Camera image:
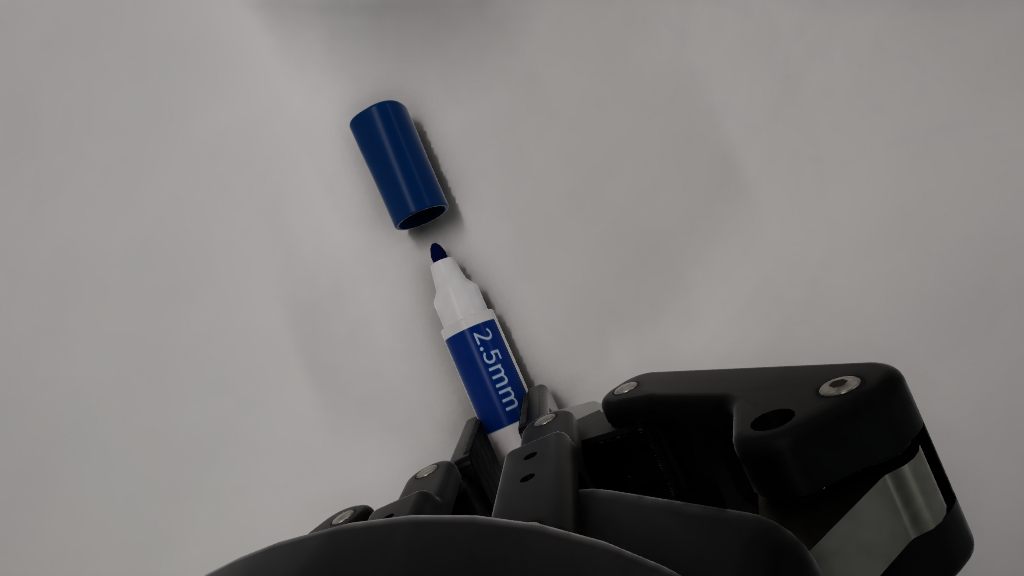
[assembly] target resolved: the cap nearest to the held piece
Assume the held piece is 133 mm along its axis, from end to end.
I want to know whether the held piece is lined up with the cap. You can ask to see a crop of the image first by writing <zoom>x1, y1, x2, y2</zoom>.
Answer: <zoom>340, 170, 500, 330</zoom>
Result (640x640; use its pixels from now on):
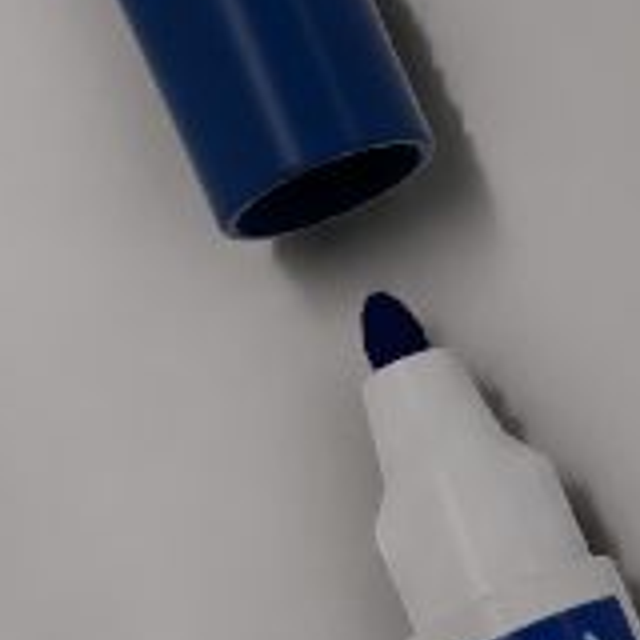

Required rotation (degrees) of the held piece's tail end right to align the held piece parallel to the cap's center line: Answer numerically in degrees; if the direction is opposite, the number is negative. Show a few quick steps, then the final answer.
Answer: Leading end at (373, 292)
20 mm back along its center line: (484, 550)
If it were straight, that would be at (486, 551)
The difference has a component of 1.1 px left
At about 14.44 px/mm, that's 1.1 / 14.44 = 0.1 mm
Its tail end leans asin(0.1 / 20) = 0° that way
Answer: 0

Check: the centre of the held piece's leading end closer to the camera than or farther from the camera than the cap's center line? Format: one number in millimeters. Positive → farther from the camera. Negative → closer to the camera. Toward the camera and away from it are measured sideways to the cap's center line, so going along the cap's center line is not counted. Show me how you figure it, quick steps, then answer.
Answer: Leading end at (373, 292), cap at (329, 191)
Gap along the axis ≈ 7.3 mm
Pushed straight in, it lands at (333, 200)
Its miss has a component of 10.5 px farther from the camera
Scale that way ≈ 3.73 px/mm
Offset = 10.5 / 3.73 = 2.8 mm
Answer: +2.8
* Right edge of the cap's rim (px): (420, 152)
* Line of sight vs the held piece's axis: 75°
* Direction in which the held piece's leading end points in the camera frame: [-0.40, -0.90, 0.15]
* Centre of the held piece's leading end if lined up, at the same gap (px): (370, 284)
